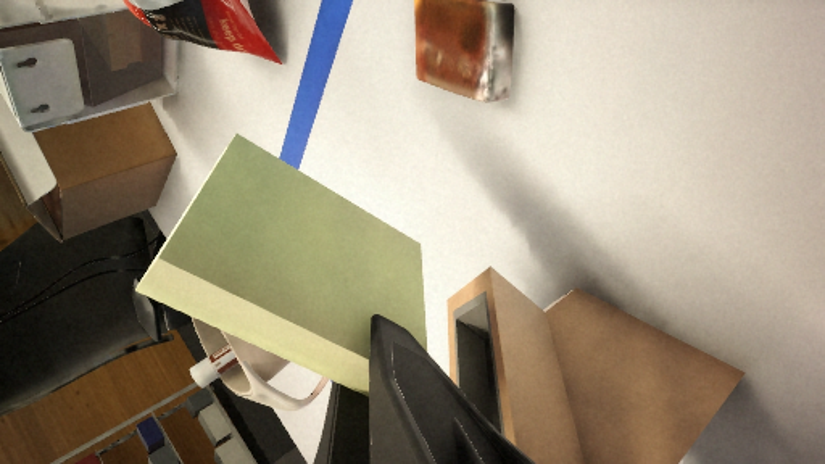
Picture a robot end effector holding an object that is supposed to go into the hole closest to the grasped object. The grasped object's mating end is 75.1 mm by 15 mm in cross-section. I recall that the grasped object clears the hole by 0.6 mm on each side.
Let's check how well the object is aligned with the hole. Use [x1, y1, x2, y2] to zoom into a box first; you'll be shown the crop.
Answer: [90, 4, 550, 464]
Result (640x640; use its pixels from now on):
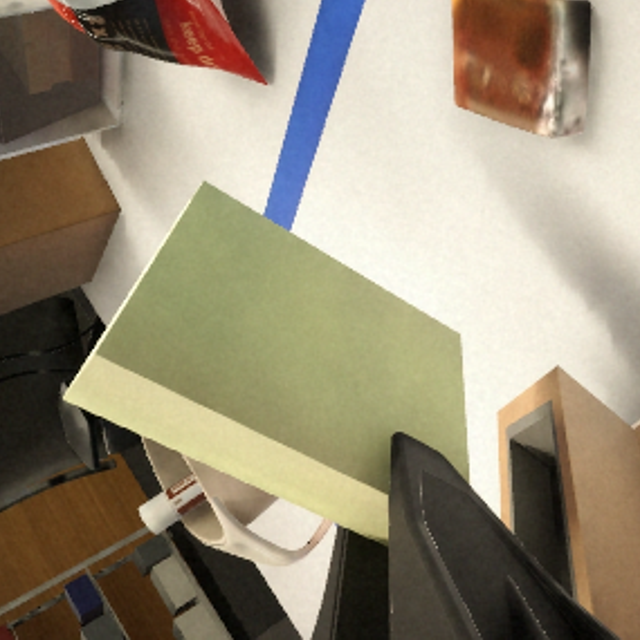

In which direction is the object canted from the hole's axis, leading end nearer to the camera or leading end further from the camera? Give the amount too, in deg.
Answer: 0°

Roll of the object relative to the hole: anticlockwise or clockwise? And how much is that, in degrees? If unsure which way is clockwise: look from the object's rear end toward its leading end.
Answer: Anticlockwise, 2°

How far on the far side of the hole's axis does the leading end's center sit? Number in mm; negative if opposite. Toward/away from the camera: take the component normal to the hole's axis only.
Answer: 3.3

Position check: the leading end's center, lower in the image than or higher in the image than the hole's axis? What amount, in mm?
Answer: Higher, 4.3 mm

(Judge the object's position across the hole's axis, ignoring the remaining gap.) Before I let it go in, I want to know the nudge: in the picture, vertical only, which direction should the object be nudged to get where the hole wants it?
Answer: Down

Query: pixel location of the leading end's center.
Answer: (447,433)

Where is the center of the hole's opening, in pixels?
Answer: (537,521)

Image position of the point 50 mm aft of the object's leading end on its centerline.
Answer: (271,326)

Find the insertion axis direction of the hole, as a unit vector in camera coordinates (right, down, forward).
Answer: [0.73, 0.59, 0.35]

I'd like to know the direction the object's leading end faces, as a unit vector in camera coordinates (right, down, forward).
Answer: [0.77, 0.53, 0.36]

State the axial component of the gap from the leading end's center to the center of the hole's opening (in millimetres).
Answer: 33.3 mm

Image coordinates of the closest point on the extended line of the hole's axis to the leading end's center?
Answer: (441,451)

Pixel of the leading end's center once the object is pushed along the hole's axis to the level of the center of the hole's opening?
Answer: (541,503)

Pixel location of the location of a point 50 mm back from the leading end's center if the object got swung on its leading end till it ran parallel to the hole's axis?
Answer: (281,311)
